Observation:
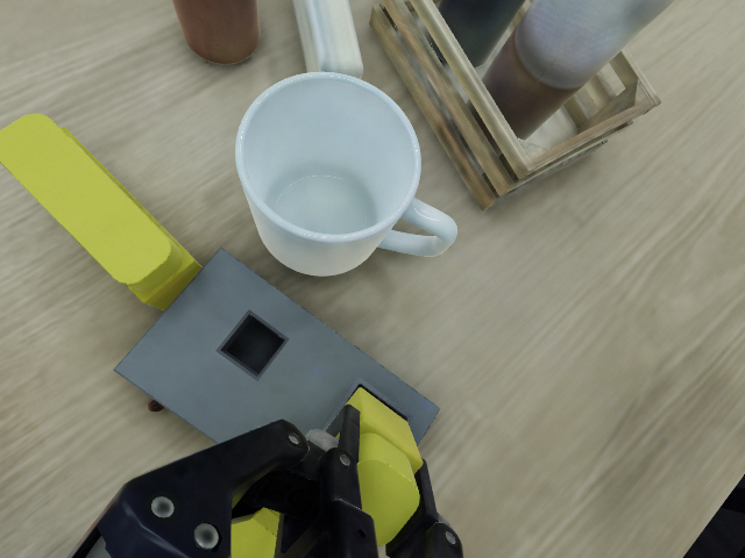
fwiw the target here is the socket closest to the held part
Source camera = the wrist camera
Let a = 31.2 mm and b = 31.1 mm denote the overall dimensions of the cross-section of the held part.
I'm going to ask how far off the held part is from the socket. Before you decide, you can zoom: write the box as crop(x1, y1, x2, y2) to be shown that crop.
crop(260, 330, 450, 520)
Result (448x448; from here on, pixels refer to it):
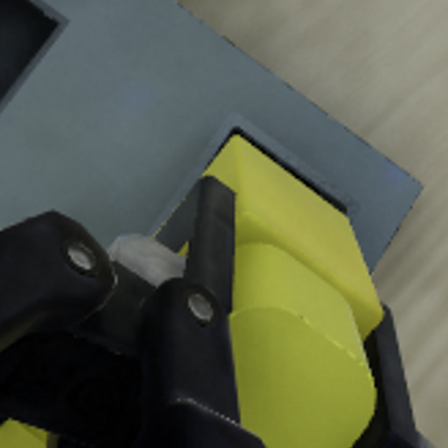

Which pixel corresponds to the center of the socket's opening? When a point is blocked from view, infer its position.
(251, 229)

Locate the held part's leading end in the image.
(247, 235)

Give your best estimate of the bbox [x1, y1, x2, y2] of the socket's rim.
[148, 124, 349, 338]

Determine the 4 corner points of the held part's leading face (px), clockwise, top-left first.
(235, 132), (351, 220), (258, 336), (141, 250)

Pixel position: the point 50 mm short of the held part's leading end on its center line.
(265, 375)

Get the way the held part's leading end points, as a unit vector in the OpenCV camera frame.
[-0.08, -0.07, 0.99]

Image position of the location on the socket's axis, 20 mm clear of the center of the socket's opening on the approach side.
(268, 246)

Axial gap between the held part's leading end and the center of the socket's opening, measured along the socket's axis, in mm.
Hard to tell when looking along the axis: roughly 0 to 21 mm. A look from the side would help.

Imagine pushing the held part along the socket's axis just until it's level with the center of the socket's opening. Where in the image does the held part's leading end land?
(237, 225)

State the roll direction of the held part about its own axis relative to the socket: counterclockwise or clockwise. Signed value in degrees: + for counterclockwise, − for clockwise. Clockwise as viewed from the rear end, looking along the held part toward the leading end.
-1

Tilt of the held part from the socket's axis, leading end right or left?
Right

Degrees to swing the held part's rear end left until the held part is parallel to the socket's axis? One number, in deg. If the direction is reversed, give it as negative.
-6

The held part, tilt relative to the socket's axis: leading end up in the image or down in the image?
Up

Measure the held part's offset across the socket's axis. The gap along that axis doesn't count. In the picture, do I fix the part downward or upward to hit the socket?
Fix it downward in the picture.

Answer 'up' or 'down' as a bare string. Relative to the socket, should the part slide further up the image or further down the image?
down
